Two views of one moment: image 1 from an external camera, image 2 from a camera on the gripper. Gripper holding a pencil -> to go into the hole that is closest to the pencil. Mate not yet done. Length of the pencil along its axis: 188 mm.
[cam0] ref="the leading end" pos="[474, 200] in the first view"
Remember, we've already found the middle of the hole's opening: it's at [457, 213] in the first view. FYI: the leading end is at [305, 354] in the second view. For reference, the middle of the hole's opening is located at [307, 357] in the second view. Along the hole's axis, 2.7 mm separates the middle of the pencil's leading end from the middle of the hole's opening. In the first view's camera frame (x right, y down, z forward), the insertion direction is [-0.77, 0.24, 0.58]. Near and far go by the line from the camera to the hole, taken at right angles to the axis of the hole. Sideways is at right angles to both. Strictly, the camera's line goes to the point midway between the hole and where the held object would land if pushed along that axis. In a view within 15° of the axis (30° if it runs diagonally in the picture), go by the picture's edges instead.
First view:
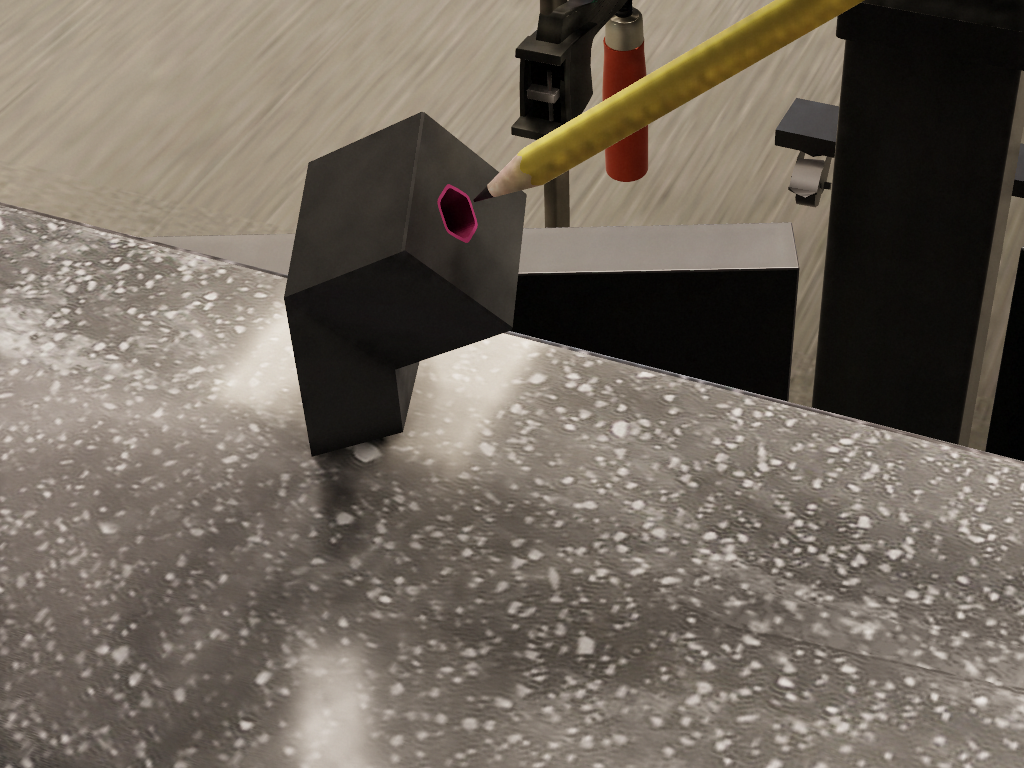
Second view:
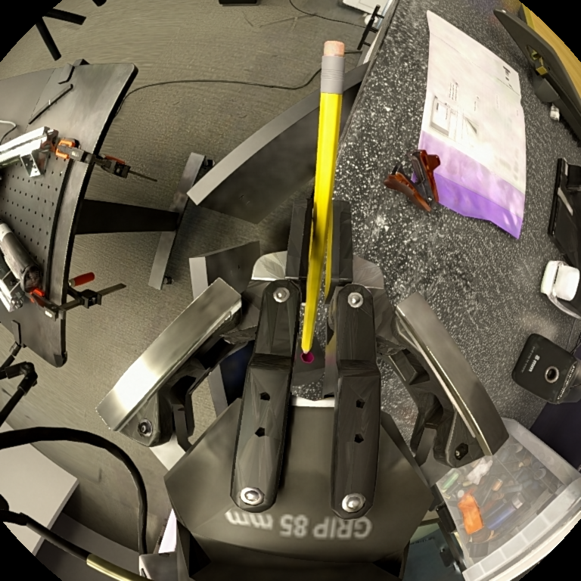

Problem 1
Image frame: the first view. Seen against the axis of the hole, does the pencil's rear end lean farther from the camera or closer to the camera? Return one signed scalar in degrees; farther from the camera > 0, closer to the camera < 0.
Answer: 11
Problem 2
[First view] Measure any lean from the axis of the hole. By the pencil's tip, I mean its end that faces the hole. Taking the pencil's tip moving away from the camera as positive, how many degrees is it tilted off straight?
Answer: -11°
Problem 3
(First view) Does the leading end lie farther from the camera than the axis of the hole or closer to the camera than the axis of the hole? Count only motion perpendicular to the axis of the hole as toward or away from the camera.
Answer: farther
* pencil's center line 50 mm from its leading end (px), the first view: [715, 60]
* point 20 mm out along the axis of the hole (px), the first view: [546, 178]
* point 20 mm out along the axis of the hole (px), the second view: [315, 343]
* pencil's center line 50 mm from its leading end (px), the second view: [310, 315]
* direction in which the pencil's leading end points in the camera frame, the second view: [-0.02, 0.68, 0.73]
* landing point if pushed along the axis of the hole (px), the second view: [304, 356]
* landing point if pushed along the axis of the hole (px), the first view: [462, 205]
